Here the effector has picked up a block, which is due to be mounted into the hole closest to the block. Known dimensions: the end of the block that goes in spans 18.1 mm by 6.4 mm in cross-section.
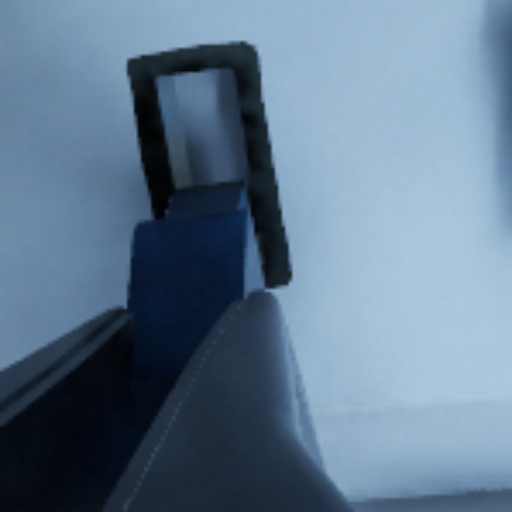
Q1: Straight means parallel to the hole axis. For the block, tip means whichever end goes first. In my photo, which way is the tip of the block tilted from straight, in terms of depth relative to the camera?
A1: Toward the camera
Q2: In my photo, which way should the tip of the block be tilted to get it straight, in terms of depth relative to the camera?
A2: Away from the camera
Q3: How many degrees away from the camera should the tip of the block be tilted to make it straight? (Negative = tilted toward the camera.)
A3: 4°
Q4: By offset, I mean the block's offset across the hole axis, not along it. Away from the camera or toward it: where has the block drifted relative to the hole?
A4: Away from it
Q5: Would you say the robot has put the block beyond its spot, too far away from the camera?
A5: Yes
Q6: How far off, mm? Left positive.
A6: -4.7 mm
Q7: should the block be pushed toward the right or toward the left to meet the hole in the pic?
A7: toward the left
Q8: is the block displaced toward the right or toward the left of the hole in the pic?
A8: toward the right
